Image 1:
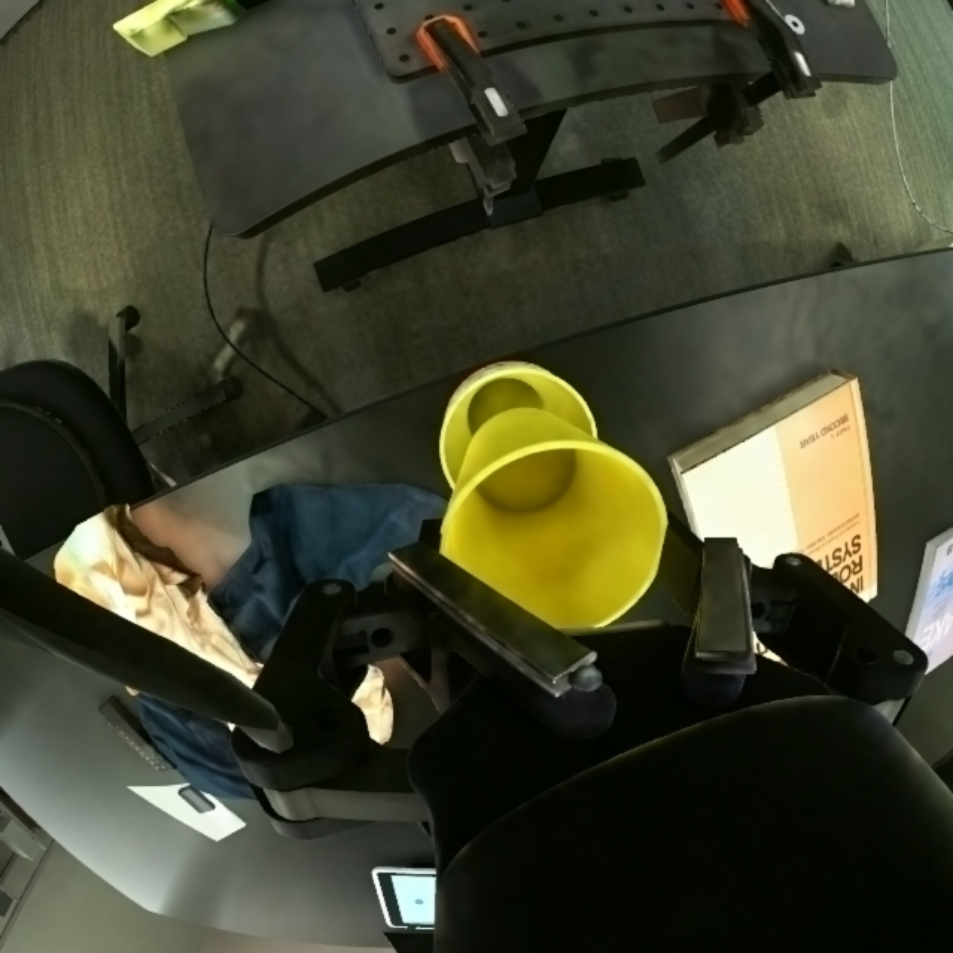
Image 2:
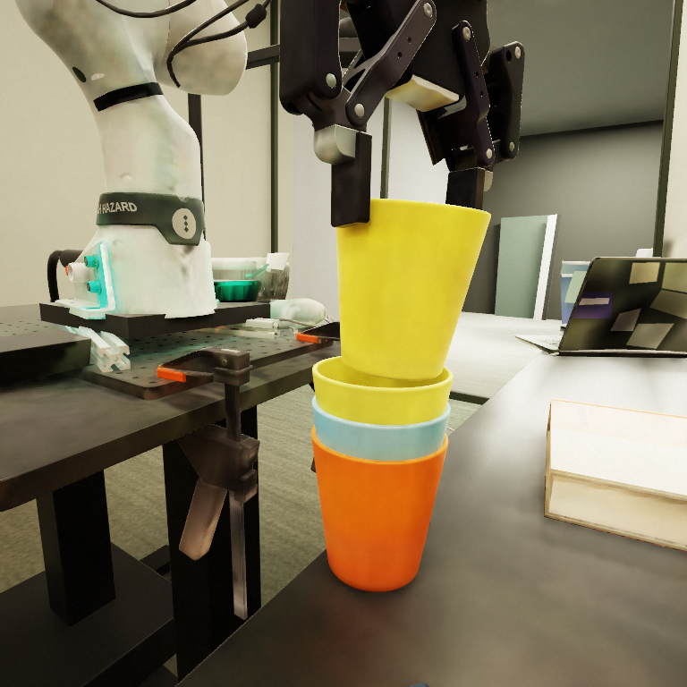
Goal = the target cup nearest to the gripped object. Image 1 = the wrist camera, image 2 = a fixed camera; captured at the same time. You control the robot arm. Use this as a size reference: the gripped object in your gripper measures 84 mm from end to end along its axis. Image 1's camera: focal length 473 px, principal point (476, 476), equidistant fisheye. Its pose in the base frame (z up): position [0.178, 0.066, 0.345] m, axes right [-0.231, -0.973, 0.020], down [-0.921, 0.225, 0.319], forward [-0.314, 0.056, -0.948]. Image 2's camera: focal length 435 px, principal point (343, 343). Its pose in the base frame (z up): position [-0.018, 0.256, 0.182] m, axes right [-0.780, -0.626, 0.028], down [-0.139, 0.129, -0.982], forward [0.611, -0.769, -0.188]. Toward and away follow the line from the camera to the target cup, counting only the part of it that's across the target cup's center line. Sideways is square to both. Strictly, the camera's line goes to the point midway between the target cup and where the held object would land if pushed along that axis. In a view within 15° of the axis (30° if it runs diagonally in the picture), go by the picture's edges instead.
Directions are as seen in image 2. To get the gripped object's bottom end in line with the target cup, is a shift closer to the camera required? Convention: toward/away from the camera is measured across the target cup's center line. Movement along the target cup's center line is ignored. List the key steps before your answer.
Image 2: leading end at (390, 365), target cup at (381, 368)
Image 1: leading end at (522, 462), target cup at (520, 448)
Let g be the gap along the axis, d the offset away from image 2's camera, and s the offset to the right in image 2
s ≈ 4.9 mm
In image 2 it looks 2.0 mm out along the axis: 0.97 g + 0.24 d = 2.0
In image 1 it looks -1.4 mm across the axis (right is positive): 0.92 d + 0.39 s = -1.4
Solving: g = 3.0 mm, d = -3.6 mm
=> No

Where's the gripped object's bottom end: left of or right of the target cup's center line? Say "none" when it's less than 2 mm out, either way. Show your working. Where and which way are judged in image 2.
Leading end at (390, 365), target cup at (381, 368)
Gap along the axis ≈ 3.0 mm
Pushed straight in, it lands at (390, 370)
Its miss has a component of 8.8 px right
Scale that way ≈ 1.79 px/mm
Offset = 8.8 / 1.79 = 4.9 mm
=> Right

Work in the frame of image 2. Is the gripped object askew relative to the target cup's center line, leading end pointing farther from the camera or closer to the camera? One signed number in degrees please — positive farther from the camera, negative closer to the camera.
2

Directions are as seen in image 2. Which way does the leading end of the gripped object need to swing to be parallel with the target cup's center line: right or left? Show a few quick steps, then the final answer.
Leading end at (390, 365)
50 mm back along its center line: (402, 275)
If it were straight, that would be at (395, 274)
The difference has a component of 6.8 px right
At about 1.89 px/mm, that's 6.8 / 1.89 = 3.6 mm
Its back end leans asin(3.6 / 50) = 4° that way, so its leading end points left
=> Right
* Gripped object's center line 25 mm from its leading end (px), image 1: (530, 482)
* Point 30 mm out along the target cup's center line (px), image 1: (527, 467)
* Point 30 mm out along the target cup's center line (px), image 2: (384, 316)
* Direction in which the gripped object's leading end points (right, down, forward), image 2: [-0.10, 0.97, 0.23]
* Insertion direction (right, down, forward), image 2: [-0.03, 0.98, 0.19]
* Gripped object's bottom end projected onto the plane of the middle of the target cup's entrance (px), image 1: (521, 460)
